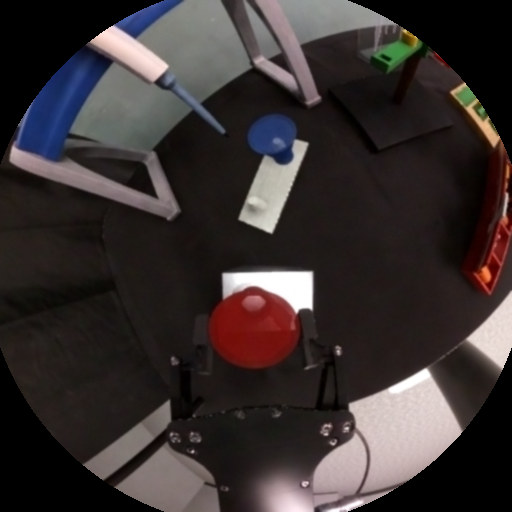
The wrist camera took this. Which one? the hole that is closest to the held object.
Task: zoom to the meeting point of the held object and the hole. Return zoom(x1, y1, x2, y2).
zoom(210, 260, 310, 360)
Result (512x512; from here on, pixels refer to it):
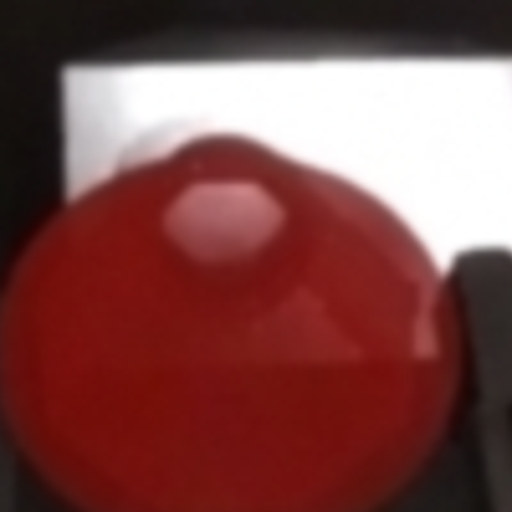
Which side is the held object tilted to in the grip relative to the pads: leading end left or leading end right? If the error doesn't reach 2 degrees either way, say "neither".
neither
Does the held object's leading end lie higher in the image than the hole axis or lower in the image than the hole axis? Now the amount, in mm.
higher, 0.1 mm
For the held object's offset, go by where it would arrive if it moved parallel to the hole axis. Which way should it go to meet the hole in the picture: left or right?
Left
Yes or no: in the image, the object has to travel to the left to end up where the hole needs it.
Yes
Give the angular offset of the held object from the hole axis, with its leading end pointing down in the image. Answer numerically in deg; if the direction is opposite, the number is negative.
-6
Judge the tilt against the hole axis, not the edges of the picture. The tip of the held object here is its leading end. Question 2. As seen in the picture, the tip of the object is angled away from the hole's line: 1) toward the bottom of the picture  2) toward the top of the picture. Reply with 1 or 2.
2
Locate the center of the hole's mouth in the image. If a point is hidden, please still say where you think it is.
[207, 207]
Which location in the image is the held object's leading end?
[224, 208]
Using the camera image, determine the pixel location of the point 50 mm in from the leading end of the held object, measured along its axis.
[227, 336]
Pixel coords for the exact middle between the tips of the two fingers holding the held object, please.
[226, 330]
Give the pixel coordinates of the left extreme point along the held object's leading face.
[144, 208]
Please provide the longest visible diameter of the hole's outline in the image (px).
201 px
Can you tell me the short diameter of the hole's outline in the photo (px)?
193 px
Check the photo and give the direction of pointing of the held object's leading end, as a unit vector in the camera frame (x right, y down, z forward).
[-0.02, -0.07, 1.00]
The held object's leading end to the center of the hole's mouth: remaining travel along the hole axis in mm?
Hard to tell when looking along the axis: about 0 to 11 mm. A look from the side would help.
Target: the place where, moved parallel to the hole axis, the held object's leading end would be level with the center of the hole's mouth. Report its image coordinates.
[224, 206]
